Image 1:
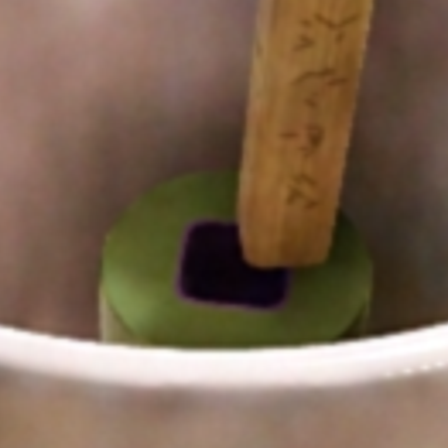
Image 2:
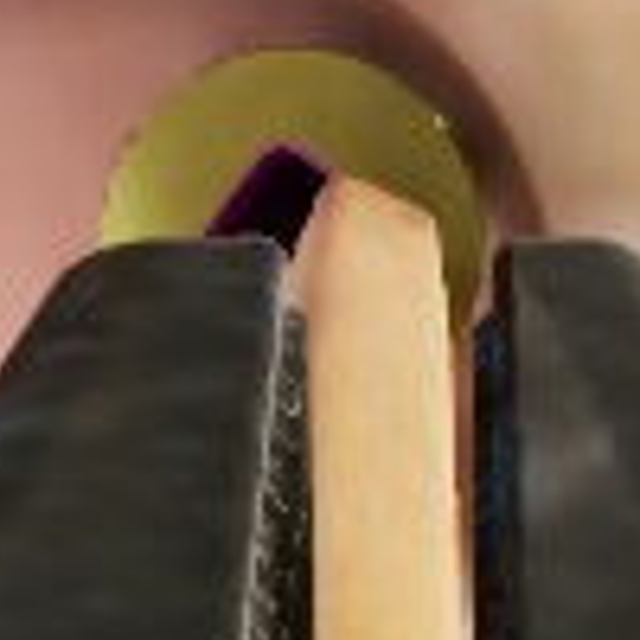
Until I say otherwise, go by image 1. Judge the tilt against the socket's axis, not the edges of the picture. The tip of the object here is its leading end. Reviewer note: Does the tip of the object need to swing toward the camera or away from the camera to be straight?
The tip needs to swing 3° toward the camera.
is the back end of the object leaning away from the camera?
no
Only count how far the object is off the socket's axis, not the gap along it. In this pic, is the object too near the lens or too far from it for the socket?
Too far
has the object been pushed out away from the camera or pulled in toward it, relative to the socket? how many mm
pushed out away from the camera, 2.1 mm
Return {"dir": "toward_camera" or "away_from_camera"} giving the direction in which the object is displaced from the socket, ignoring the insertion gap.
{"dir": "away_from_camera"}
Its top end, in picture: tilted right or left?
right
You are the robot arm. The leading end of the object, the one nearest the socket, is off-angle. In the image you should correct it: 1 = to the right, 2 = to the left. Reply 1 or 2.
1
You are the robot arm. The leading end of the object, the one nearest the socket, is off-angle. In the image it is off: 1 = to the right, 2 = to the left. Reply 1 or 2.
2
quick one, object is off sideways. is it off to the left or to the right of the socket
to the right
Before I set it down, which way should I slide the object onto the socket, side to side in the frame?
Left
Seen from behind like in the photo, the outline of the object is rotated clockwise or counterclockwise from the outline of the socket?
counterclockwise
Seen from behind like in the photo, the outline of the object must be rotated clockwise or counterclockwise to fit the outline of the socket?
clockwise
